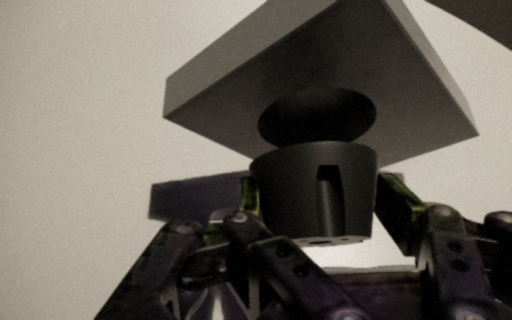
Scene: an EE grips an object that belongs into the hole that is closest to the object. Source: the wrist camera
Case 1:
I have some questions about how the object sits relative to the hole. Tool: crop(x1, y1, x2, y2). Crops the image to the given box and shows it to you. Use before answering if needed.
crop(170, 20, 450, 300)
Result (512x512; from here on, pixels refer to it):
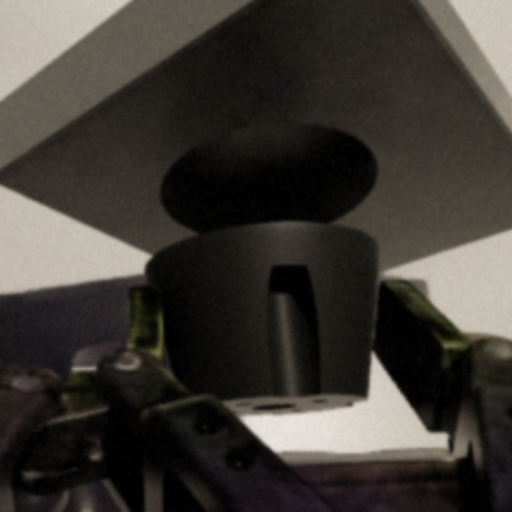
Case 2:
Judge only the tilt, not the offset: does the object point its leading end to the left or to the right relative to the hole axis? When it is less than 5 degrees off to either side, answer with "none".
none
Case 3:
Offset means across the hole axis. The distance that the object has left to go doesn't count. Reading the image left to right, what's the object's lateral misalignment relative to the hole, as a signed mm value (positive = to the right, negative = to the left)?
-5 mm
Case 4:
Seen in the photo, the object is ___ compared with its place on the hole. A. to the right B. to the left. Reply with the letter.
B
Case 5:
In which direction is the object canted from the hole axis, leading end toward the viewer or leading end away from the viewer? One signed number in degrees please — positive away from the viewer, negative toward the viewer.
-7
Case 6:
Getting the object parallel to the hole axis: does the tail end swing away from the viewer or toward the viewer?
Toward
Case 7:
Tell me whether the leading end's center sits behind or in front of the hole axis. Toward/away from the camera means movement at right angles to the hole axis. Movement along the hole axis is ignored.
In front
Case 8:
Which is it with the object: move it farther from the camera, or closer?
Move it farther from the camera, 8 mm.
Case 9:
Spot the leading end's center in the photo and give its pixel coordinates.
x=259, y=265
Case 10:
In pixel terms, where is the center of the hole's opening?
x=266, y=190
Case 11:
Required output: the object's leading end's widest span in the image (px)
235 px
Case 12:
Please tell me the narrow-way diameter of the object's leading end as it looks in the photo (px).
72 px
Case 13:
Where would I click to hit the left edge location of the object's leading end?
x=147, y=277
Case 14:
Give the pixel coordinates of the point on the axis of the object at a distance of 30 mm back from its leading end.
x=270, y=376
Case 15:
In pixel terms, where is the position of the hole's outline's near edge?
x=260, y=125
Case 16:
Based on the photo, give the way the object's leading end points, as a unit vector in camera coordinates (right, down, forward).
[-0.05, -0.94, 0.33]
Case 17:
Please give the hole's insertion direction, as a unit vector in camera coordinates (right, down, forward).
[-0.03, -0.89, 0.45]
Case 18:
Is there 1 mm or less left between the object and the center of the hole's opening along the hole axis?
No
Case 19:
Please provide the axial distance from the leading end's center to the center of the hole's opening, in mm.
29 mm
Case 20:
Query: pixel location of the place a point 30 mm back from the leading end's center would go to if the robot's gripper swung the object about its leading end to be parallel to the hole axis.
x=271, y=372
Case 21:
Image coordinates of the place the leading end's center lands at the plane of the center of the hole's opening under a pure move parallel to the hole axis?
x=249, y=177
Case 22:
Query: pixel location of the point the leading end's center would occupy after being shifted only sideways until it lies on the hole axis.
x=277, y=276
